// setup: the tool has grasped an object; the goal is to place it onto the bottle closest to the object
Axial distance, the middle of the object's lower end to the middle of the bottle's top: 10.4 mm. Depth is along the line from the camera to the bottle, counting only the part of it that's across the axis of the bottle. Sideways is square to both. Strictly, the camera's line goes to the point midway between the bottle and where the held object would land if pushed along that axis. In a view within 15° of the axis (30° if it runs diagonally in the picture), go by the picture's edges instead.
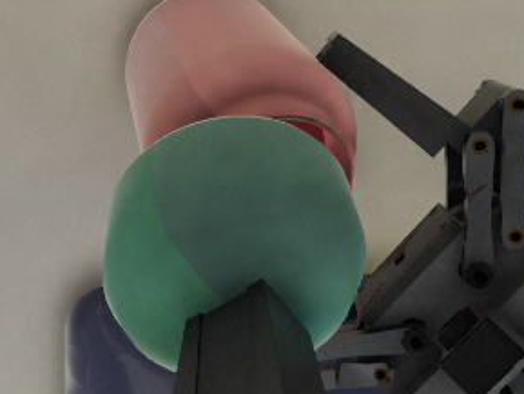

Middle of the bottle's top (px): (274, 190)
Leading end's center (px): (229, 216)
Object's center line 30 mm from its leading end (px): (238, 287)
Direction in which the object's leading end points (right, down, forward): [-0.11, -0.52, 0.85]
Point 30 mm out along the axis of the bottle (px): (302, 243)
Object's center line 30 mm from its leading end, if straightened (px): (253, 277)

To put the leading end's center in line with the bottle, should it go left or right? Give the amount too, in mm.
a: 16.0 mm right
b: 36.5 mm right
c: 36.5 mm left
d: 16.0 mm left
a

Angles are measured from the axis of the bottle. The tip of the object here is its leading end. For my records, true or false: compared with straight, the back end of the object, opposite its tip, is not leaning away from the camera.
False

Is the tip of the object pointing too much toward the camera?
Yes

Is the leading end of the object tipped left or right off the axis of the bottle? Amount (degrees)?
Right, 9°

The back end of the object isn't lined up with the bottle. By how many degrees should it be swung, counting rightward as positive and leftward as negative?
+9°
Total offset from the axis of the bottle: 16.8 mm
